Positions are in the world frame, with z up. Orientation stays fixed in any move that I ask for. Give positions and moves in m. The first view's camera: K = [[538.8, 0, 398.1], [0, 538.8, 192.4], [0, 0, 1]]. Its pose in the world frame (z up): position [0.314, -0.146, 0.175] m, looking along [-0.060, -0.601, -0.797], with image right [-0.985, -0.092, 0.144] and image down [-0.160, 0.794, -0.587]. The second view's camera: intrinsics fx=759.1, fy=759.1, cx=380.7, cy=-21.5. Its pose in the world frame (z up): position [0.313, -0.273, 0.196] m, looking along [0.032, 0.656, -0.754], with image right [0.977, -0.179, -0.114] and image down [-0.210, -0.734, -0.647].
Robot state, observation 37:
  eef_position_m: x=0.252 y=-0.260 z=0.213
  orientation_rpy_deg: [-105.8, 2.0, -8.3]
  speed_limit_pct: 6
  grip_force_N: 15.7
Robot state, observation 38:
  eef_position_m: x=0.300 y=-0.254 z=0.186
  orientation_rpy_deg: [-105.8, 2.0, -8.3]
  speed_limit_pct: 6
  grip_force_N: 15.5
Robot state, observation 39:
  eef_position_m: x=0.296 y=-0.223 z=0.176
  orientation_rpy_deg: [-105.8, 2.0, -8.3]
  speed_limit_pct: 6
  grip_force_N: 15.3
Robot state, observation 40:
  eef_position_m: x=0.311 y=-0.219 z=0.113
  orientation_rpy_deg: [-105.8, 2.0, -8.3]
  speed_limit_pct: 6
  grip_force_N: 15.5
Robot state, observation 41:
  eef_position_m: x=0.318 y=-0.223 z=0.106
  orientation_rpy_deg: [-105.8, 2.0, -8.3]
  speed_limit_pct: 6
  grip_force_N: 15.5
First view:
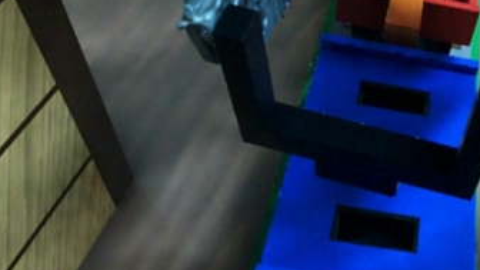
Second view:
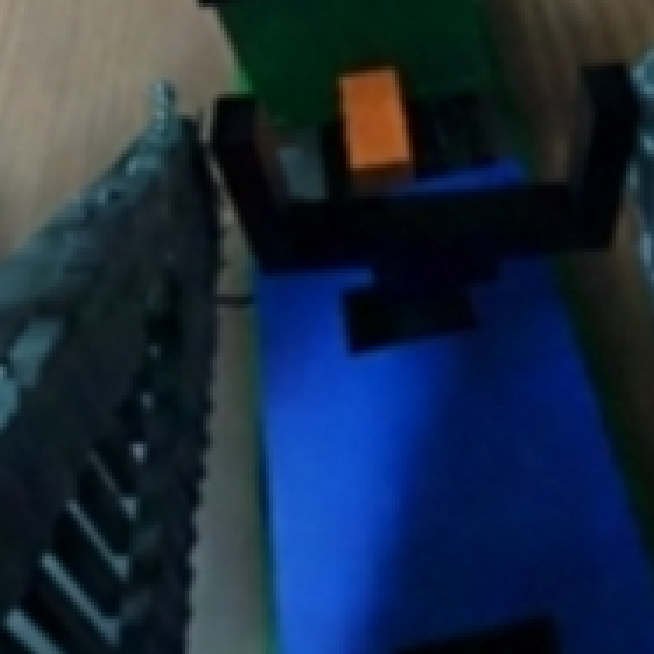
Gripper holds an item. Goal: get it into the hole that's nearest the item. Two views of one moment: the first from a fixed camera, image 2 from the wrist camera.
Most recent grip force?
15.5 N
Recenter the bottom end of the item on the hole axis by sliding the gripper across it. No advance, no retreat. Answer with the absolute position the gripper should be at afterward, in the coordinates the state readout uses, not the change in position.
x=0.312 y=-0.222 z=0.106
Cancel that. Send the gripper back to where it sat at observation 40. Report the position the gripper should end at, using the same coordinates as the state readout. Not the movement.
x=0.311 y=-0.219 z=0.113
